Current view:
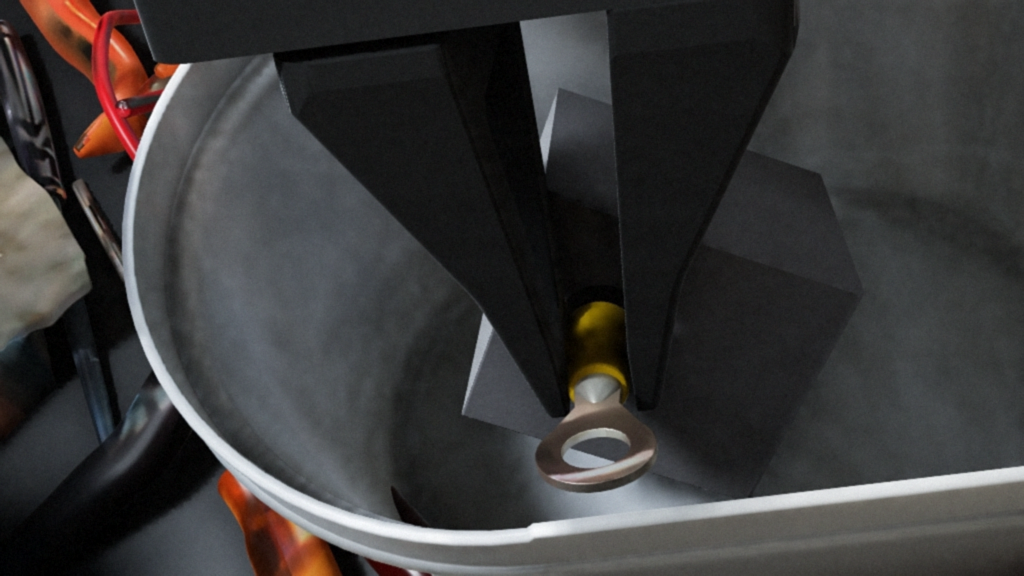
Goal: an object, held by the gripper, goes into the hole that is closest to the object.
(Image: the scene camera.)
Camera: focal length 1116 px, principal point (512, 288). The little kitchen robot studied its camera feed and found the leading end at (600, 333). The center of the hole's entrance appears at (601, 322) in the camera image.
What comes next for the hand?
Swing the object's tail end 5° away from the viewer, pivoting on its leading end. Move the object 3 mm away from the viewer. Then slide it straight in.
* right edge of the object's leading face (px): (637, 334)
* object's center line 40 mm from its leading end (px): (595, 467)
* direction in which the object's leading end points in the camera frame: [0.09, -0.42, 0.90]
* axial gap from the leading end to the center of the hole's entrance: 8 mm
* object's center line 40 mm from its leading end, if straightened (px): (594, 487)
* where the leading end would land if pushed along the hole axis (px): (601, 309)
